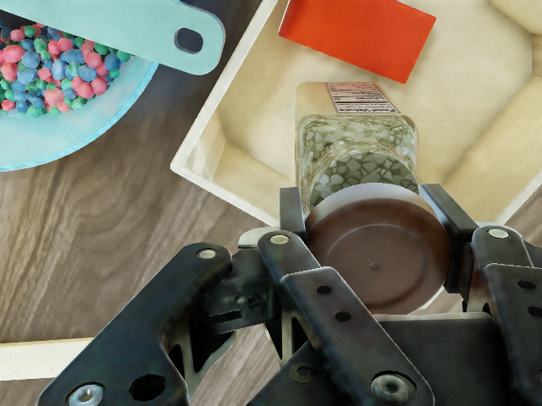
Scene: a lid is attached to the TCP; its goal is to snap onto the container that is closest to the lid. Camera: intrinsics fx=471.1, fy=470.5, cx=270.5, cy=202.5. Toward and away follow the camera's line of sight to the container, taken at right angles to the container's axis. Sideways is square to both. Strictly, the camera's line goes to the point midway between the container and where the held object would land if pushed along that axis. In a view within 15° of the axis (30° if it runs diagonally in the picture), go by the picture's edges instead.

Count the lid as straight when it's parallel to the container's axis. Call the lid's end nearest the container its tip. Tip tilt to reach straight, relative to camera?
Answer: 4° away from the camera.

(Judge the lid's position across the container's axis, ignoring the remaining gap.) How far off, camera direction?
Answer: 12.0 mm too far from the camera.

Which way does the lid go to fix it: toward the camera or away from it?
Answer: Toward the camera, 12.0 mm.
